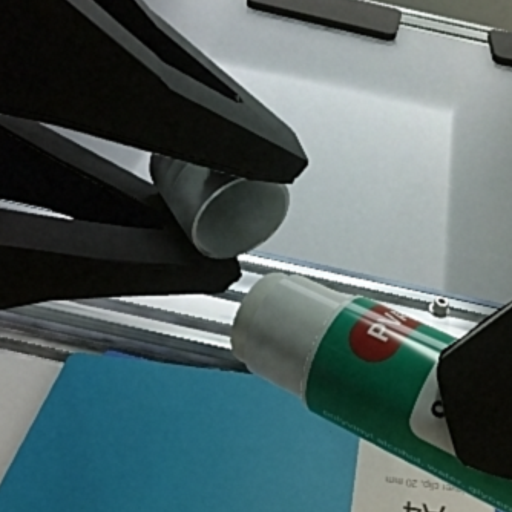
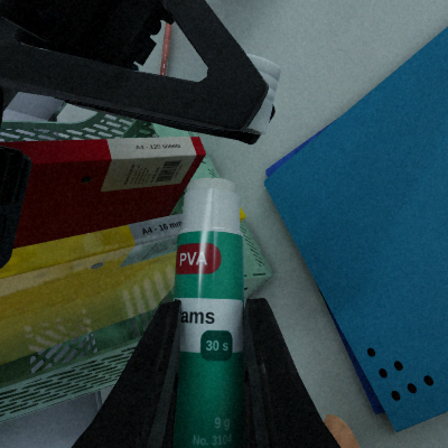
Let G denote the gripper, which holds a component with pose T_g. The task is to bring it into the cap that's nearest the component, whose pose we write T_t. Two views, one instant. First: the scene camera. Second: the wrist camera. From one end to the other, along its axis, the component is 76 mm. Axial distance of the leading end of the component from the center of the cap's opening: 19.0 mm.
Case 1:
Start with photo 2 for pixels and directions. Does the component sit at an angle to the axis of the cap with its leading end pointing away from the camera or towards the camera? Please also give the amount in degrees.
24° away

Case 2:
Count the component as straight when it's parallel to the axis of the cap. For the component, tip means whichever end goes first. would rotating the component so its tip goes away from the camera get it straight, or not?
no

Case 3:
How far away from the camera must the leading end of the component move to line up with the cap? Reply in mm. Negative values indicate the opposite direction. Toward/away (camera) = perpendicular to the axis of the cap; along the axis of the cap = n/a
-6.9

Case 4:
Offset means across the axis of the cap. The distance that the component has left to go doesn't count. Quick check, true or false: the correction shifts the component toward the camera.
True

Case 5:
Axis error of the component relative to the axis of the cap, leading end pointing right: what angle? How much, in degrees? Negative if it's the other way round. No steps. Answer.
-12
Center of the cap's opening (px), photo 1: (242,217)
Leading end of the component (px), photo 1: (258,314)
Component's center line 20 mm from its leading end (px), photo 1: (361,364)
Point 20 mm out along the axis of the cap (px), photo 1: (296,292)
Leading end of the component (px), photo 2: (212,184)
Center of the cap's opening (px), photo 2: (233,126)
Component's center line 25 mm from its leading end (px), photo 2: (209,269)
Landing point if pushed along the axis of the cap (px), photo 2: (226,126)
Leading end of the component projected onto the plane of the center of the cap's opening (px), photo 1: (209,241)

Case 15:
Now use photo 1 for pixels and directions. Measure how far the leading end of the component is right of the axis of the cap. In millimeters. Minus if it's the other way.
-7.2

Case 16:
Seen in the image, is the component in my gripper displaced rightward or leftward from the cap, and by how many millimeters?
Leftward, 7.2 mm
